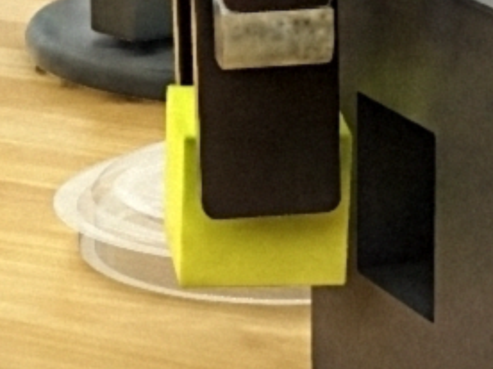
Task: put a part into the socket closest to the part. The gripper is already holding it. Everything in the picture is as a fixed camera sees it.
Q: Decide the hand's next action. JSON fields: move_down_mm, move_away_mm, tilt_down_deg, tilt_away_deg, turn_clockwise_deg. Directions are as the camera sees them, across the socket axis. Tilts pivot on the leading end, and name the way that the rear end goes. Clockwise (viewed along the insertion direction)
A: {"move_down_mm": 4.6, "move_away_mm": -11.6, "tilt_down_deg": 5, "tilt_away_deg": -13, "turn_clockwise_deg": -6}
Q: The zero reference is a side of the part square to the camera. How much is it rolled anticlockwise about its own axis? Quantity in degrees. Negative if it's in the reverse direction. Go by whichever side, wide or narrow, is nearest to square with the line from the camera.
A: -21
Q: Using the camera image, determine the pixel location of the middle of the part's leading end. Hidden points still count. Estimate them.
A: (336, 182)
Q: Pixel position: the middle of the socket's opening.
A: (394, 205)
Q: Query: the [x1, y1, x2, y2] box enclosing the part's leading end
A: [321, 81, 353, 286]
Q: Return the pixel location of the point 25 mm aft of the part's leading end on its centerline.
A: (182, 184)
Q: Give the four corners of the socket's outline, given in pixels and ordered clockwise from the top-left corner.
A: (356, 90), (435, 133), (434, 324), (356, 271)
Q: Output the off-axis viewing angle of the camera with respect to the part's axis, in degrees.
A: 81 degrees
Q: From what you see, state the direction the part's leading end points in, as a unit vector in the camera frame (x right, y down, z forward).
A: [0.99, -0.01, 0.12]
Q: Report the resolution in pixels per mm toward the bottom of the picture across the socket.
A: 6.3
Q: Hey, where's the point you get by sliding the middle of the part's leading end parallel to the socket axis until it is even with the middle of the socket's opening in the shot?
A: (363, 179)
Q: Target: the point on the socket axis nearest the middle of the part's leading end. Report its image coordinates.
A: (367, 208)
